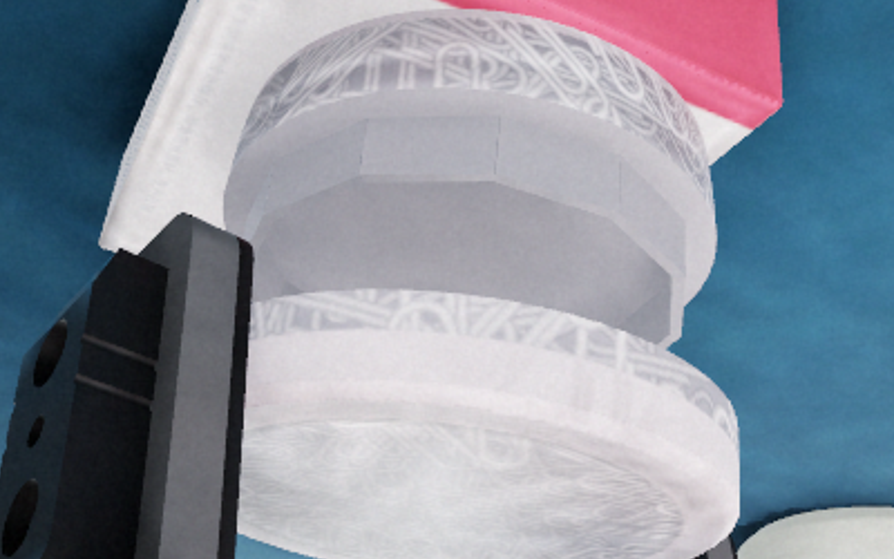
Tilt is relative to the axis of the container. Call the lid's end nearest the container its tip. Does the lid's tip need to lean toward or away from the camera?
It needs to lean away from the camera.
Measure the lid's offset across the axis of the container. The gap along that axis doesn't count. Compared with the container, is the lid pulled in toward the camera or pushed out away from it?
Pulled in
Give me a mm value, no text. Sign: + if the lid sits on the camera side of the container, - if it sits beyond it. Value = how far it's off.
8.1
